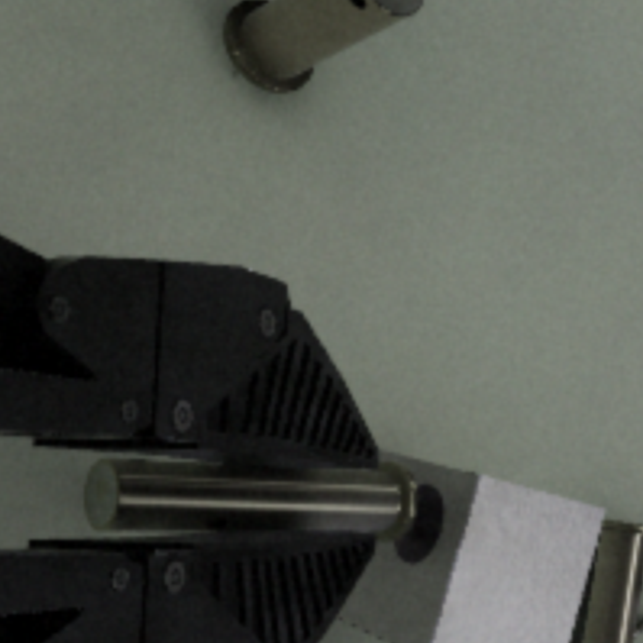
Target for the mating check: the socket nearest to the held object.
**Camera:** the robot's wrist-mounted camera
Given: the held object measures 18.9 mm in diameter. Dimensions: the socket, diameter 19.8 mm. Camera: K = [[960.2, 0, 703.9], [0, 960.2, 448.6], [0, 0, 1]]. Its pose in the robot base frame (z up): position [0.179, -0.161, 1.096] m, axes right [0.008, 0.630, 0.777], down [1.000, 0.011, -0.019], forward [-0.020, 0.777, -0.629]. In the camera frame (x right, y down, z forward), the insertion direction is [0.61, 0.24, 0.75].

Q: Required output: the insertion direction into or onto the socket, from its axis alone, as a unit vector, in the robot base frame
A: [0.23, 0.97, 0.00]

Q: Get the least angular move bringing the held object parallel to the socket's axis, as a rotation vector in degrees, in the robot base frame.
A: [5, -1, -10]

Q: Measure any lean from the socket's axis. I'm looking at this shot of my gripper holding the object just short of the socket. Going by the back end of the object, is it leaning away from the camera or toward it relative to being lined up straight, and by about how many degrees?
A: Toward the camera, 6°

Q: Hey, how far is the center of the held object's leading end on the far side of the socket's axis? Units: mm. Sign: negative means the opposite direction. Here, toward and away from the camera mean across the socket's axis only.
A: -3.4

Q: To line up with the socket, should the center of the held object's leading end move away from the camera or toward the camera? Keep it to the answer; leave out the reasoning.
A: Away

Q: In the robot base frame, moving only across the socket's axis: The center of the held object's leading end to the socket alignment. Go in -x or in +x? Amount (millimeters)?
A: +x, 3.3 mm

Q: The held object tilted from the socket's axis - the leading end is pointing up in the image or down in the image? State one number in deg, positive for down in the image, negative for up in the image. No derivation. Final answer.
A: -10

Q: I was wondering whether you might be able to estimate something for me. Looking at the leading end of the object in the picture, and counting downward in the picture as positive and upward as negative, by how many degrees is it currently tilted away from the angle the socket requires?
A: -10°

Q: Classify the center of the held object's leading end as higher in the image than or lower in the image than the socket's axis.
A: Higher

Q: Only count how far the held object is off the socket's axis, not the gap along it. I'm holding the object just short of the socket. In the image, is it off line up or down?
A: up

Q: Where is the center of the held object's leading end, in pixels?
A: (393, 501)

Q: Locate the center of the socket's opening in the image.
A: (418, 523)

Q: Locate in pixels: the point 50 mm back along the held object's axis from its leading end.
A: (175, 496)

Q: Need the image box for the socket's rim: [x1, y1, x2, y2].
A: [393, 484, 443, 563]

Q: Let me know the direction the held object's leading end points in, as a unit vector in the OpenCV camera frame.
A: [0.56, 0.06, 0.82]

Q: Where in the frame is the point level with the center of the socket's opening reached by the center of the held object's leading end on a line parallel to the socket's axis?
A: (430, 510)

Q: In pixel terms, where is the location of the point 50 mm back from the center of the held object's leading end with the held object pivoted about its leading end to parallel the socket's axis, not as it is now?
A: (172, 451)
